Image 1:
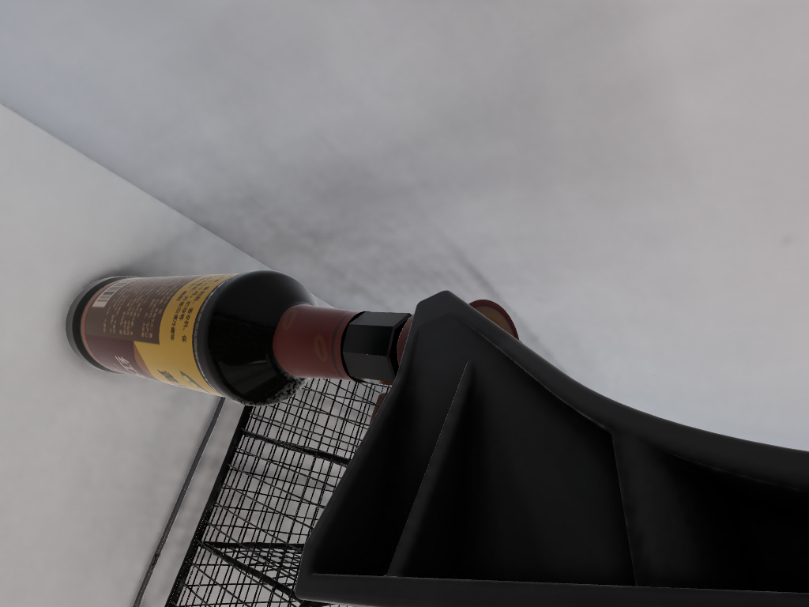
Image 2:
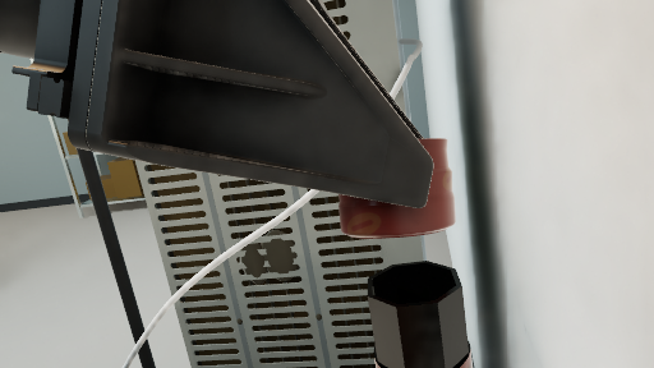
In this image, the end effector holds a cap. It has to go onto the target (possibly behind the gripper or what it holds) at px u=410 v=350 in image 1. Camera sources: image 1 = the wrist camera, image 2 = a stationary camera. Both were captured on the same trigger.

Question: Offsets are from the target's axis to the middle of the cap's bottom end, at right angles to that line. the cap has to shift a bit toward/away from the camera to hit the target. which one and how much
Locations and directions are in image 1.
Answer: away, 6.0 mm

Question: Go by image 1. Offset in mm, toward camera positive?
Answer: 6.0 mm

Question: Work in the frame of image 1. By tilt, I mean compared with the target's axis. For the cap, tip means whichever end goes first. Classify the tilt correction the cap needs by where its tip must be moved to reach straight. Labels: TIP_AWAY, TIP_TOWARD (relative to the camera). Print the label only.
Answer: TIP_TOWARD

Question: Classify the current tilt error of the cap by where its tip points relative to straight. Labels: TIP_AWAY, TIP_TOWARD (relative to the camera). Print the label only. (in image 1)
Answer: TIP_AWAY

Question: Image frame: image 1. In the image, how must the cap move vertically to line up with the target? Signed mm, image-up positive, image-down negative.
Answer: +0.9 mm

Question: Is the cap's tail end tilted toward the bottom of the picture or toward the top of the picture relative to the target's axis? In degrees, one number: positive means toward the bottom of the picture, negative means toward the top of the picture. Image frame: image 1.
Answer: -6

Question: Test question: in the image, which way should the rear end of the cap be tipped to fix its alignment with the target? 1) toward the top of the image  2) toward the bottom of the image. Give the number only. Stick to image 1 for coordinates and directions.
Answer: 2

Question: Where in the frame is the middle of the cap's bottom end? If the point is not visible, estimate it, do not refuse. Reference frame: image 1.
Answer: (431, 355)

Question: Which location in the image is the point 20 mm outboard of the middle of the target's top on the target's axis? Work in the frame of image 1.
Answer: (458, 355)

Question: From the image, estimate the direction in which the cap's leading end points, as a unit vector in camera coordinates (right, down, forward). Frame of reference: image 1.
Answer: [-0.64, 0.12, 0.76]

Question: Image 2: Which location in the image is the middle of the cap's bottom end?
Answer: (398, 231)

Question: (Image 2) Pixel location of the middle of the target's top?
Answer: (412, 282)

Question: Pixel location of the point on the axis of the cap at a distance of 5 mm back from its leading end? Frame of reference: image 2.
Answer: (396, 214)

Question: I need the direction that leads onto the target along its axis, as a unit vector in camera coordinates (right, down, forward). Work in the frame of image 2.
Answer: [0.16, 0.95, 0.26]

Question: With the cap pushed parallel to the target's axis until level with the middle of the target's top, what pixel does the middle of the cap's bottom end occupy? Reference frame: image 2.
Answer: (403, 273)

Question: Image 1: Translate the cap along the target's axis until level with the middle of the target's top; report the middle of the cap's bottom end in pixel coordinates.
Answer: (399, 352)

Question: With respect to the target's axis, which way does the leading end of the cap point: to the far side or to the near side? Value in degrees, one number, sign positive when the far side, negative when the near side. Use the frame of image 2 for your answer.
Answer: -16

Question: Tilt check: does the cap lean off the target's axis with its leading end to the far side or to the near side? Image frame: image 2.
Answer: Near side
